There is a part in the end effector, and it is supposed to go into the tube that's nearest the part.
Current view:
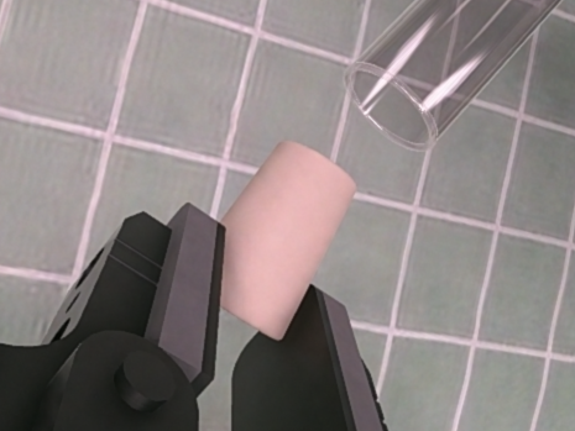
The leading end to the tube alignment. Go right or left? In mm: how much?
2.0 mm right

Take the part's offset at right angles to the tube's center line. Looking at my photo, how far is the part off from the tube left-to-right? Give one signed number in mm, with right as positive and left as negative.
-2.0 mm

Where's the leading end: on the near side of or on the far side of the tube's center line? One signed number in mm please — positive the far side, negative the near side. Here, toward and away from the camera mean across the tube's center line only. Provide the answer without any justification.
3.1

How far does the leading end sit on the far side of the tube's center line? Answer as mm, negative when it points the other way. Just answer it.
3.1
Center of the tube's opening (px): (386, 110)
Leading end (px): (318, 165)
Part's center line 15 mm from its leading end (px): (271, 240)
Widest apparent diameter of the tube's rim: 102 px
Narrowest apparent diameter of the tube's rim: 42 px
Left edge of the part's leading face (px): (279, 140)
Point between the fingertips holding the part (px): (228, 319)
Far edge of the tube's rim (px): (372, 124)
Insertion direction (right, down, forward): [0.67, -0.70, 0.24]
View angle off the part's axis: 76°
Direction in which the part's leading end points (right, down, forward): [0.52, -0.83, 0.22]
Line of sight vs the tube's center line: 66°
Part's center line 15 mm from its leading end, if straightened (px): (257, 229)
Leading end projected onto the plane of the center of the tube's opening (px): (372, 108)
